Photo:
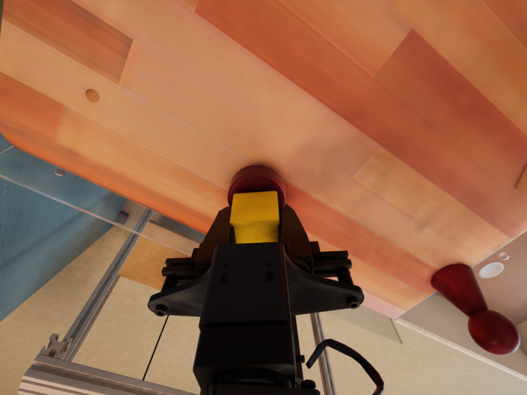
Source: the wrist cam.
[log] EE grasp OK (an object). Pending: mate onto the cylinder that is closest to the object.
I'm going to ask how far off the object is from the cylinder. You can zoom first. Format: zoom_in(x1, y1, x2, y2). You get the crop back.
zoom_in(190, 120, 310, 240)
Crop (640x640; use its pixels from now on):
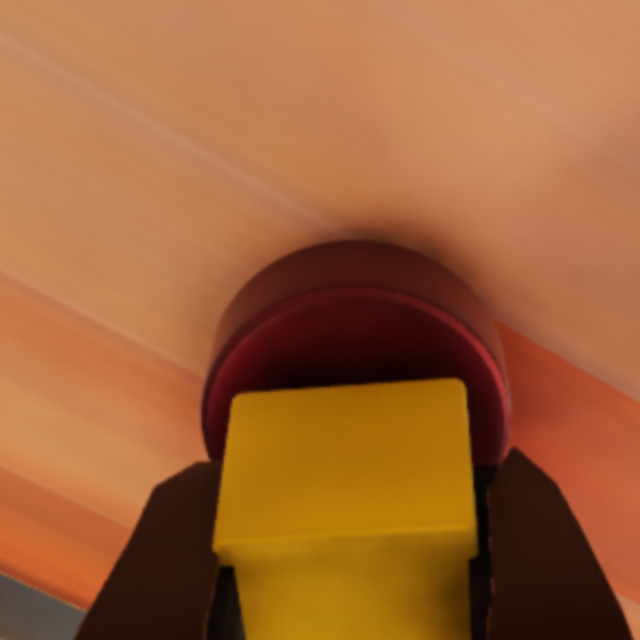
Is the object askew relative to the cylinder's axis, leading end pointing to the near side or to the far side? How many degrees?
near side, 5°
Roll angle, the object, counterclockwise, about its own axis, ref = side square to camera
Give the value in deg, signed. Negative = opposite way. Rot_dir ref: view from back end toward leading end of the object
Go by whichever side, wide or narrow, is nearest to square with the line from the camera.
6
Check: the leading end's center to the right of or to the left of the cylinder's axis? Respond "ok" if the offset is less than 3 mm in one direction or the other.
ok
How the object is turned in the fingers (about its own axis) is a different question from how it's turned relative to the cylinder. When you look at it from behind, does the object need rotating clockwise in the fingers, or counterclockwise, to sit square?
clockwise
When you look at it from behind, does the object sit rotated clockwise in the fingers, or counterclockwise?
counterclockwise
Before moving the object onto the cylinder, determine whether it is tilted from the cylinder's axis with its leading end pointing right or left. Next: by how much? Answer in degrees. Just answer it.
0°
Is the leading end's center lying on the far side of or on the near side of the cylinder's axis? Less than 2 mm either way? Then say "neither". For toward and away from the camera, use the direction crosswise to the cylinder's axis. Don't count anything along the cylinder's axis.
far side
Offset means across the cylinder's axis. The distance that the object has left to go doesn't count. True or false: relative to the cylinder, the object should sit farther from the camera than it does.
False
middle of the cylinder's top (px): [356, 430]
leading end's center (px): [358, 469]
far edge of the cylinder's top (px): [353, 554]
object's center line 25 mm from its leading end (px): [355, 604]
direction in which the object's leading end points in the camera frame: [-0.01, -0.61, 0.79]
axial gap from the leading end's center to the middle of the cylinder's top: 4.7 mm
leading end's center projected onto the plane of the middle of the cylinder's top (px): [358, 449]
